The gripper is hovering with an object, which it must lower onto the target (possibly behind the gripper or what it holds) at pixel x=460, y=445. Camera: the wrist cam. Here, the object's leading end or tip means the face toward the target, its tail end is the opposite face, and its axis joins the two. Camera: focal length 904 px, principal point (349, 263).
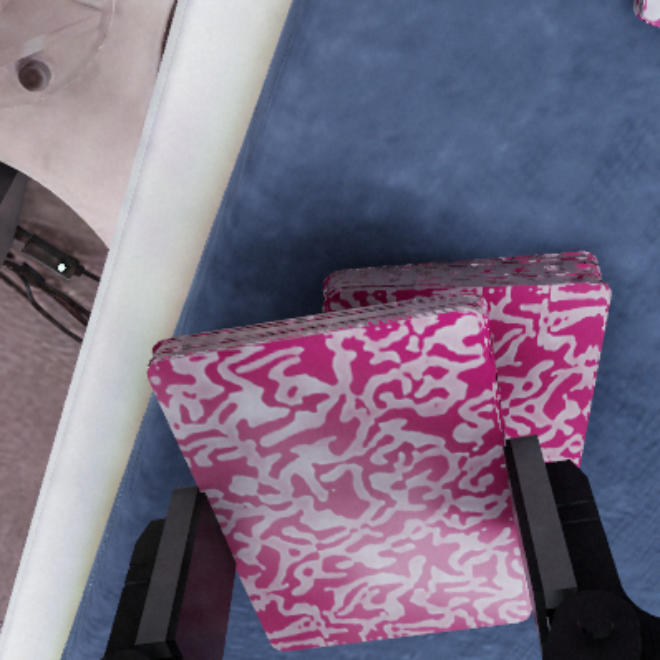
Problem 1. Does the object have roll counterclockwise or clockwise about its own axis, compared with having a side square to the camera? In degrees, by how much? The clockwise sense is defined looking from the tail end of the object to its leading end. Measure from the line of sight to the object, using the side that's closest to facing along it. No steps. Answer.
counterclockwise, 10.9°
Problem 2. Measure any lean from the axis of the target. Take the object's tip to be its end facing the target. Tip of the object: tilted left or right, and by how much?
Right by 3.1°
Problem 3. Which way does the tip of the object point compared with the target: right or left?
Right
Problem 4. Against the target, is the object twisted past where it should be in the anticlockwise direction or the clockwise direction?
anticlockwise
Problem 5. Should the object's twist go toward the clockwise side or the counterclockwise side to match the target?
clockwise
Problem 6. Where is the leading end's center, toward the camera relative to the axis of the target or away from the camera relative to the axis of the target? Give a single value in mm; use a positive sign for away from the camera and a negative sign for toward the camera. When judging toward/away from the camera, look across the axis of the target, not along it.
-17.2
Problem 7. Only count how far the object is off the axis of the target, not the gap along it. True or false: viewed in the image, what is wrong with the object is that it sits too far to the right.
False
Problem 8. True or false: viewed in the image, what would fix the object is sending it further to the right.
True
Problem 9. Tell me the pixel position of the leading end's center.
(362, 486)
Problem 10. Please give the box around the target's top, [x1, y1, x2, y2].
[326, 282, 617, 575]
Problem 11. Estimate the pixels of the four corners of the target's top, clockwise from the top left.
(326, 293), (617, 282), (564, 564), (335, 575)
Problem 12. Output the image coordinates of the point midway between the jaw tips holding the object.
(362, 505)
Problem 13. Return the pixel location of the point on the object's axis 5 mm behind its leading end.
(362, 507)
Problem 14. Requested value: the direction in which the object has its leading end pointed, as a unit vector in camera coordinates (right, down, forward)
[0.00, -0.57, 0.82]
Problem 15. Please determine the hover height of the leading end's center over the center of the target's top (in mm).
23.7 mm
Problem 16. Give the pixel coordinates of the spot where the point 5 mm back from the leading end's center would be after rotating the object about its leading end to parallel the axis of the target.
(363, 506)
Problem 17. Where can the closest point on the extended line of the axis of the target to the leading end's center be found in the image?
(477, 529)
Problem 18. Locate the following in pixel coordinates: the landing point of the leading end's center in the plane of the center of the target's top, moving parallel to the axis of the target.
(355, 403)
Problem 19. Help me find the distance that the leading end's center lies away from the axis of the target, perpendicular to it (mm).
27.6 mm
